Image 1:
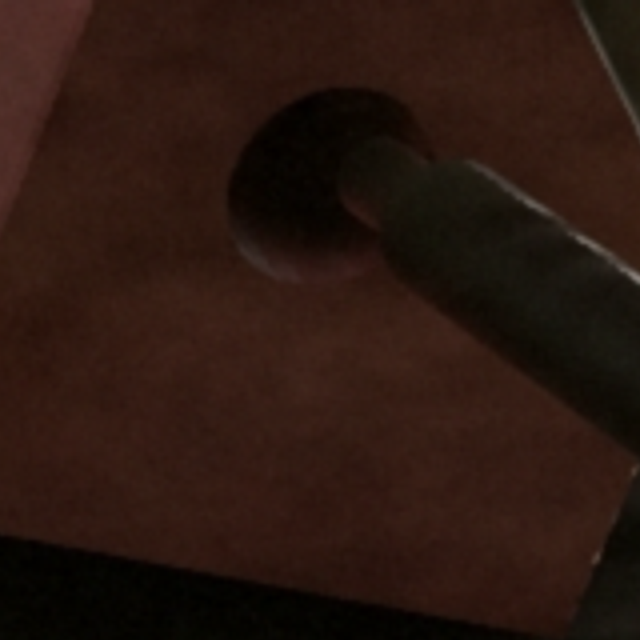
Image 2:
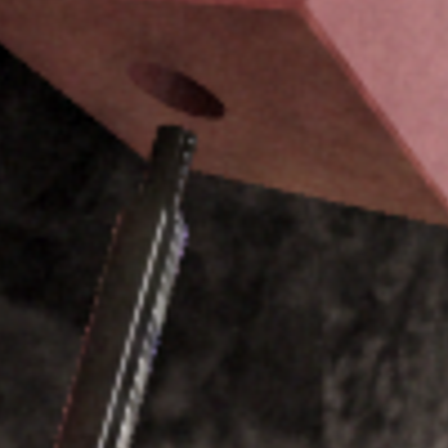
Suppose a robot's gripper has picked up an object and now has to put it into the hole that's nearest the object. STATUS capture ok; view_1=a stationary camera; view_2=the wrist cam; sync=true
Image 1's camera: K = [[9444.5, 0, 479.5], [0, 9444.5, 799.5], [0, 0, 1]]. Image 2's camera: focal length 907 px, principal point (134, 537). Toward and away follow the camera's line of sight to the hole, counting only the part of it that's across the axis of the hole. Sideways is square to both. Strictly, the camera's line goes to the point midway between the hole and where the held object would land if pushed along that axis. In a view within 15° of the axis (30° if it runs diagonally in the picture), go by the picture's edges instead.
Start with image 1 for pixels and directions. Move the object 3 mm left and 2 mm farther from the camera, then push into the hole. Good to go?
Not yet. Swing the object's rear end 8 deg left and 9 deg farther from the camera, pivoting on its leading end. Then make that move, and push it straight in.
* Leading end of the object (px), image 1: (376, 177)
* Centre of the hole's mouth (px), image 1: (331, 186)
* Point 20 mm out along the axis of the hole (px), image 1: (429, 319)
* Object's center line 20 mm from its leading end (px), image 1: (485, 255)
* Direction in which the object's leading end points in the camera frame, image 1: [-0.38, -0.32, 0.87]
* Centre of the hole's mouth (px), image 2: (175, 91)
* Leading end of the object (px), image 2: (177, 135)
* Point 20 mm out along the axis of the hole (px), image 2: (120, 226)
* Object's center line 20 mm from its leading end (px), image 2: (139, 272)
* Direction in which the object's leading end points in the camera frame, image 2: [0.26, -0.96, 0.01]
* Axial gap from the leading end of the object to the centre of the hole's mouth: 6 mm
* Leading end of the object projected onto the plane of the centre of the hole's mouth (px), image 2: (194, 93)
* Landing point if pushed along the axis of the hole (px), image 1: (347, 138)
